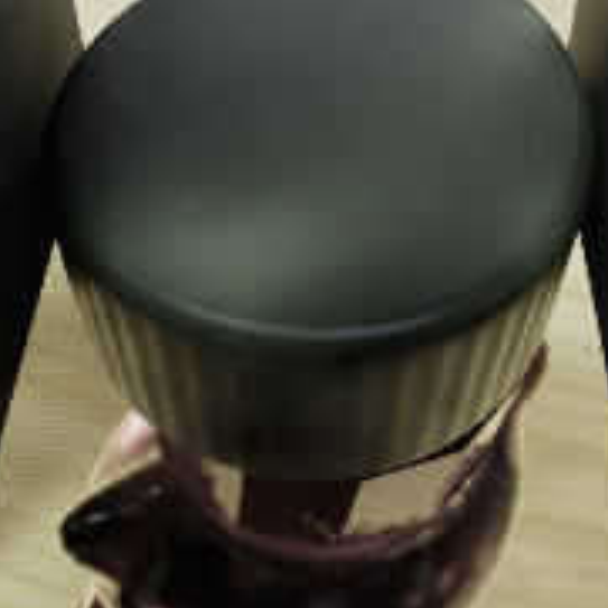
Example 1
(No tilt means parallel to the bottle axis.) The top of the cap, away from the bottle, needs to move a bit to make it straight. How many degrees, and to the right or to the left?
7° to the right
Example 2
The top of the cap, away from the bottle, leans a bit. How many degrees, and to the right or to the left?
7° to the left
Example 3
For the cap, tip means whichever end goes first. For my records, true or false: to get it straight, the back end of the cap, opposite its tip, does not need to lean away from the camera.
False
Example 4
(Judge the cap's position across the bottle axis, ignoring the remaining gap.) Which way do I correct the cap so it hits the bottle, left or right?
right
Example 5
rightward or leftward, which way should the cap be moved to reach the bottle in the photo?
rightward
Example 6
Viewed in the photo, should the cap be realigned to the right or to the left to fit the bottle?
Right
